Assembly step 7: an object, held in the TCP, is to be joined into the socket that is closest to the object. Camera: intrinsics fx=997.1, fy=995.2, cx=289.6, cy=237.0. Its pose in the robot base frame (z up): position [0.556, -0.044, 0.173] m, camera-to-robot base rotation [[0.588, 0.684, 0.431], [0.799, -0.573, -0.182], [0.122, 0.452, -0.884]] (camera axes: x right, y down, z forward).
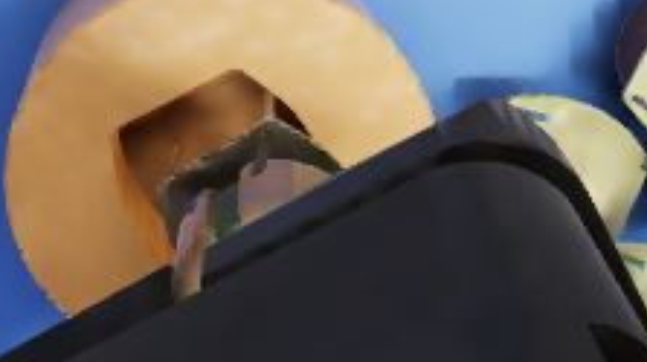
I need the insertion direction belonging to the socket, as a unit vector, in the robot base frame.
[0.00, 0.00, -1.00]

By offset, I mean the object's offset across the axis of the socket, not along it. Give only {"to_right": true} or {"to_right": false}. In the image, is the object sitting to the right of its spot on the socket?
{"to_right": true}

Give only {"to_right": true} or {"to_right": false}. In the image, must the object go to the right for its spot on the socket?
{"to_right": false}

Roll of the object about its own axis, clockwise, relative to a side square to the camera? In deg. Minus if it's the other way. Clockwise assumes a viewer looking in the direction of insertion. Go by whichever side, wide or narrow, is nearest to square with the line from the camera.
-32

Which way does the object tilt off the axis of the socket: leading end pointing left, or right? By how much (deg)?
right, 6°

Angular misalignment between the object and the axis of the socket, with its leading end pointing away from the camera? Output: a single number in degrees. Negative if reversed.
-2

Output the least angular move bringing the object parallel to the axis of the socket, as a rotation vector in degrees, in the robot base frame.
[-6, 1, 0]

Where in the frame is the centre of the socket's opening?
[228, 193]

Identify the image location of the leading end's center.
[275, 194]

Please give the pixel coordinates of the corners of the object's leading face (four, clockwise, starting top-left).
[172, 147], [270, 88], [372, 239], [279, 288]

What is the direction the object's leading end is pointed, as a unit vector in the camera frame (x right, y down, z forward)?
[-0.02, -0.50, 0.87]

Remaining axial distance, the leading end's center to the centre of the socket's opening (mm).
1.4 mm

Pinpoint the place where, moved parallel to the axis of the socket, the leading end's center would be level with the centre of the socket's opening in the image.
[274, 190]
